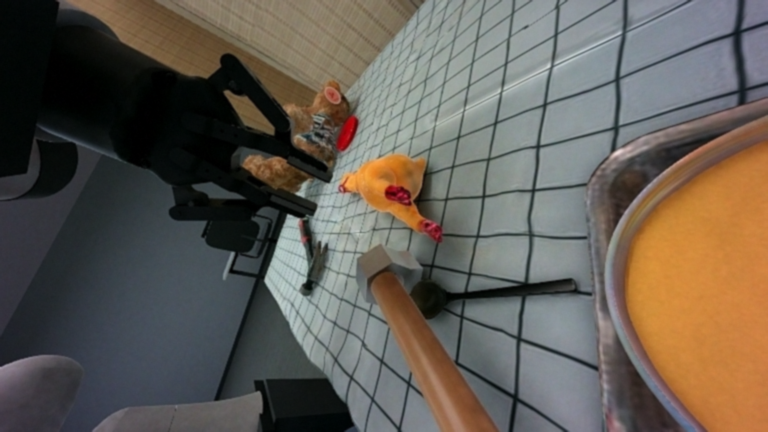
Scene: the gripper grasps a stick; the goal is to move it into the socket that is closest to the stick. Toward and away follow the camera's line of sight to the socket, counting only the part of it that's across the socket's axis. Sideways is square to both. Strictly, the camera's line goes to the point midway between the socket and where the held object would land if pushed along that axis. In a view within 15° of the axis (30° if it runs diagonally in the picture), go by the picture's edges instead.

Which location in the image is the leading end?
(384, 283)

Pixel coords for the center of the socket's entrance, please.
(390, 286)

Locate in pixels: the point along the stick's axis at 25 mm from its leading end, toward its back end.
(394, 302)

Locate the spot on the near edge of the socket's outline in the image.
(384, 276)

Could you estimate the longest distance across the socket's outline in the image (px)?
31

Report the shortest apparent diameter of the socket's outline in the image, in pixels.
22

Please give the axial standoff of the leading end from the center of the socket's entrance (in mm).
4.3

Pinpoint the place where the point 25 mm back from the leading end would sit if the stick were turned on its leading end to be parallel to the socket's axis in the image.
(394, 302)

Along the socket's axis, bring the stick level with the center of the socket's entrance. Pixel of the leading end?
(382, 280)

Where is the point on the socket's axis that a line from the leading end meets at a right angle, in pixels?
(391, 289)

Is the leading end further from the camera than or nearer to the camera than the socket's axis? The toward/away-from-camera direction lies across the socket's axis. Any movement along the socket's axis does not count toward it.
nearer

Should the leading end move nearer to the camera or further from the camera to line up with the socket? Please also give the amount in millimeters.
11.6 mm further

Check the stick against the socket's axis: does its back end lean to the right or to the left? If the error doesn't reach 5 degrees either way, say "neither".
neither

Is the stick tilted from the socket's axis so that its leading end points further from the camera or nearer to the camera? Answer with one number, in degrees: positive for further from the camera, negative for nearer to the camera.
-1

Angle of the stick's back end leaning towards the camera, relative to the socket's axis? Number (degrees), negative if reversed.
-1

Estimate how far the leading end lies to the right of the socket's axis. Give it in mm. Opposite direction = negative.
-3.6
